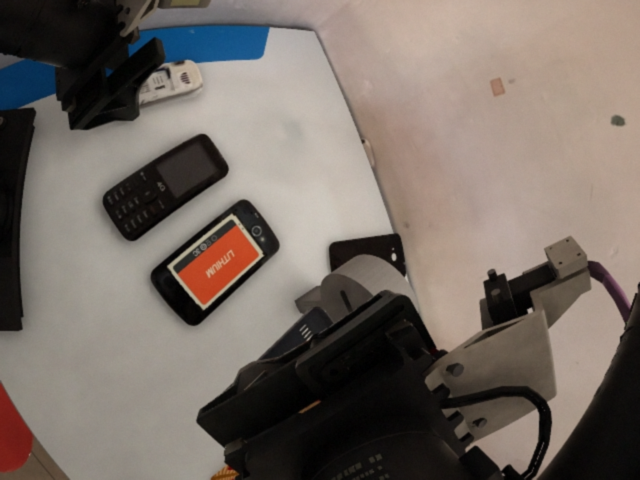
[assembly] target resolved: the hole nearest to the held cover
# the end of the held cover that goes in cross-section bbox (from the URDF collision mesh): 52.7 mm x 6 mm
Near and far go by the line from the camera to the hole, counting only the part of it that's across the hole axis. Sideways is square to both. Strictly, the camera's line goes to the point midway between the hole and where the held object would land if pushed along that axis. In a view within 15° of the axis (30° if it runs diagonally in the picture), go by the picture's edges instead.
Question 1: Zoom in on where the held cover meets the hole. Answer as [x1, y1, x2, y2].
[300, 270, 410, 380]
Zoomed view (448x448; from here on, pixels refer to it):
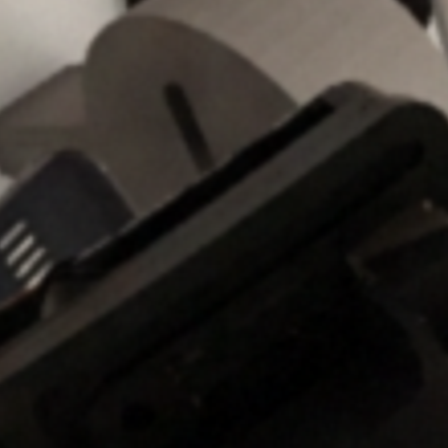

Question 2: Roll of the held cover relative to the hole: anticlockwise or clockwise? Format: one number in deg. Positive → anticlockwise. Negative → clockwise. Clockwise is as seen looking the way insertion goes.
4.5

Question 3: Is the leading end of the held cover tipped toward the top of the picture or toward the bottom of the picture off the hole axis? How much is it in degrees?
Up, 9.3 degrees

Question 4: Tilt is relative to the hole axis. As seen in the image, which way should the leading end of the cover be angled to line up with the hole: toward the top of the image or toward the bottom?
bottom

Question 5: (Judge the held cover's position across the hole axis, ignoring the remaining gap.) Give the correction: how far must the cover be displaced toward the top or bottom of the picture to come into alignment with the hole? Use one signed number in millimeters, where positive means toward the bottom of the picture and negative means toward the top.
+5 mm

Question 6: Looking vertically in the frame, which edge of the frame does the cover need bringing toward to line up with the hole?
The bottom edge

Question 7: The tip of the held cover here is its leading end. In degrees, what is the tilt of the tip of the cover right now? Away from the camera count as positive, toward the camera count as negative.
+6.0°
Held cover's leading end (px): (139, 226)
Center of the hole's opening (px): (218, 193)
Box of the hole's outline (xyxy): [163, 83, 273, 294]
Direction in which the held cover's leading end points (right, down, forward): [0.59, -0.48, 0.65]
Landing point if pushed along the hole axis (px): (200, 178)
